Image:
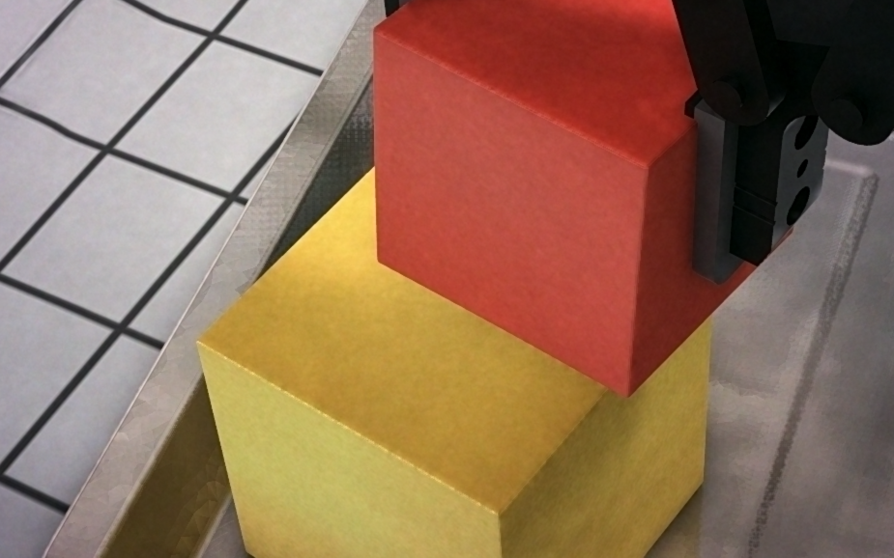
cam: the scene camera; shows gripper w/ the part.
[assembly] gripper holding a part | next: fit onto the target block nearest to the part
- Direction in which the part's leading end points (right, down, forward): [0.01, 0.73, 0.68]
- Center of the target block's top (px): [456, 300]
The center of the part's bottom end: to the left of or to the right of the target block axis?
Right
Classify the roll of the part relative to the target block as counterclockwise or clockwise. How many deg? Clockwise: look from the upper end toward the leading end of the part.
Clockwise, 1.2 degrees
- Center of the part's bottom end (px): [585, 247]
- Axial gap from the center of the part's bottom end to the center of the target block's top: 32.4 mm
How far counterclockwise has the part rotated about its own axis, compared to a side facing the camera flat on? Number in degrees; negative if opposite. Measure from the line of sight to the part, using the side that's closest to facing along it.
-32.5
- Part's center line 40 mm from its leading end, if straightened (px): [582, 70]
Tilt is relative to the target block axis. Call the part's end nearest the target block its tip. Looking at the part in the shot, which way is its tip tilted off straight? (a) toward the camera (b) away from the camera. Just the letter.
a
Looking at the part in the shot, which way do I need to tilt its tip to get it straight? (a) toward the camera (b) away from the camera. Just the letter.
b
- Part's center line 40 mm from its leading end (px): [598, 54]
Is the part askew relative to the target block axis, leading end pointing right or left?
Left
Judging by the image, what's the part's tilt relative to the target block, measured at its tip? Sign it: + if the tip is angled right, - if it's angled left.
-3.9°
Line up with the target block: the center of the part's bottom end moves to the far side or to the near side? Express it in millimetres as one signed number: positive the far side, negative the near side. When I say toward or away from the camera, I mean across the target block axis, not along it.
17.7
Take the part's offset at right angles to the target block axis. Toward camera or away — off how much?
17.7 mm toward the camera.
